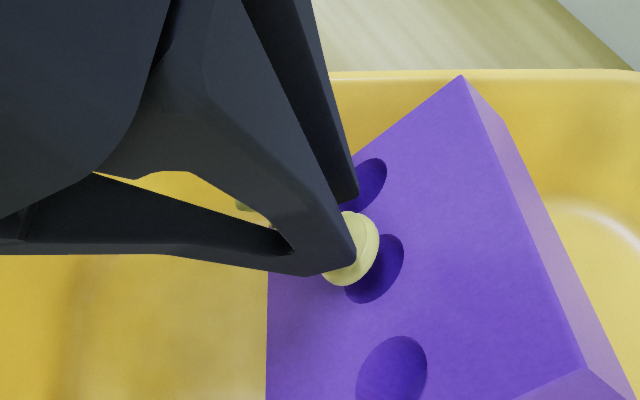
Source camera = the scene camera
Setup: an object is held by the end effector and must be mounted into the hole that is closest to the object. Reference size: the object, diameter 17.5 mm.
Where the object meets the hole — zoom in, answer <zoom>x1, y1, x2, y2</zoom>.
<zoom>280, 190, 450, 360</zoom>
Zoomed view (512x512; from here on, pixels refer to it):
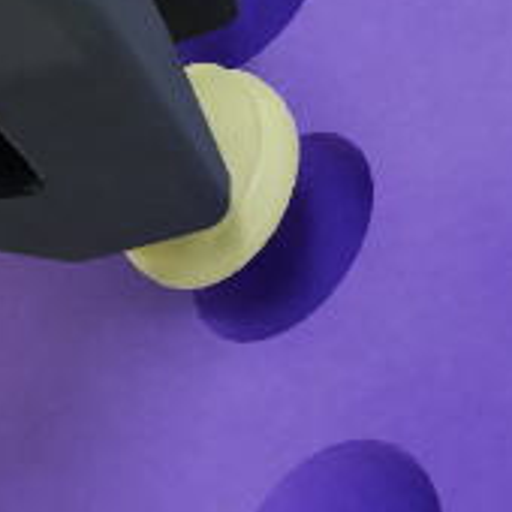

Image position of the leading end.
[216, 185]

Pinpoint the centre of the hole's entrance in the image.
[280, 235]

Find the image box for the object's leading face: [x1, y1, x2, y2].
[136, 84, 302, 290]

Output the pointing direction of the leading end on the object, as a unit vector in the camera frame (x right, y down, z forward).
[0.70, 0.43, 0.57]

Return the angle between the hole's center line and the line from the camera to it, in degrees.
51.8°

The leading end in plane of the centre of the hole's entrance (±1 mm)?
No

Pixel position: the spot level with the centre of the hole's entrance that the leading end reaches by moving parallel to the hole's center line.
[265, 221]

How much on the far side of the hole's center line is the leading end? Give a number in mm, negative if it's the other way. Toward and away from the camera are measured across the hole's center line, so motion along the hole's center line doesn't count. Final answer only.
2.5

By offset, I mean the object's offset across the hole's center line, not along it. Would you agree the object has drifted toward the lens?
No

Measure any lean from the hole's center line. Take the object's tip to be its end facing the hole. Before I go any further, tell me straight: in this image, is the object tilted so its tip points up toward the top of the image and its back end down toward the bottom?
Yes

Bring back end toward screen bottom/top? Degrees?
Toward screen top, 4.5°

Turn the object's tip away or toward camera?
toward

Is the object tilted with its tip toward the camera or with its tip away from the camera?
It's tilted 4.3° with its tip away from the camera.
